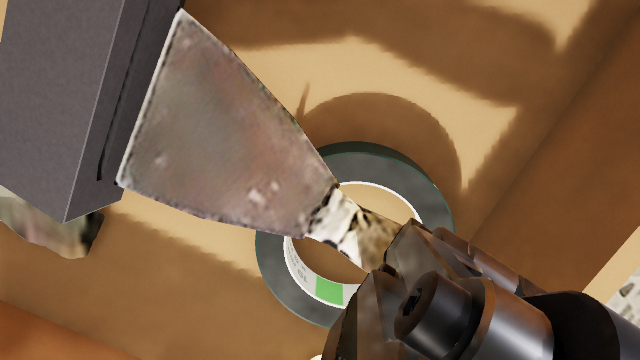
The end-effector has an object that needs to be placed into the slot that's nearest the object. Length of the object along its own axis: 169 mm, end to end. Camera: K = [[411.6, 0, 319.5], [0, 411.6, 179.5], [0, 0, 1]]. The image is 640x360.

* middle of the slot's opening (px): (123, 92)
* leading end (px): (142, 101)
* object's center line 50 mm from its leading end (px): (258, 170)
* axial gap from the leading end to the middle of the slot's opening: 7.2 mm
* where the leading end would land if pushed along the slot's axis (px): (127, 92)
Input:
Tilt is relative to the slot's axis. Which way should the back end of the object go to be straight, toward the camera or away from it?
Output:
Toward the camera, by 4.8°.
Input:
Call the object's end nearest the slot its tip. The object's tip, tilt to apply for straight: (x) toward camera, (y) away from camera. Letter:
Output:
y
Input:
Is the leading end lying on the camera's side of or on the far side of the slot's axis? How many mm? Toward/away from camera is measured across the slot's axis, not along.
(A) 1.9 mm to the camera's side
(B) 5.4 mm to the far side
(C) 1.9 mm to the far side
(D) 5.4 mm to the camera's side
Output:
C
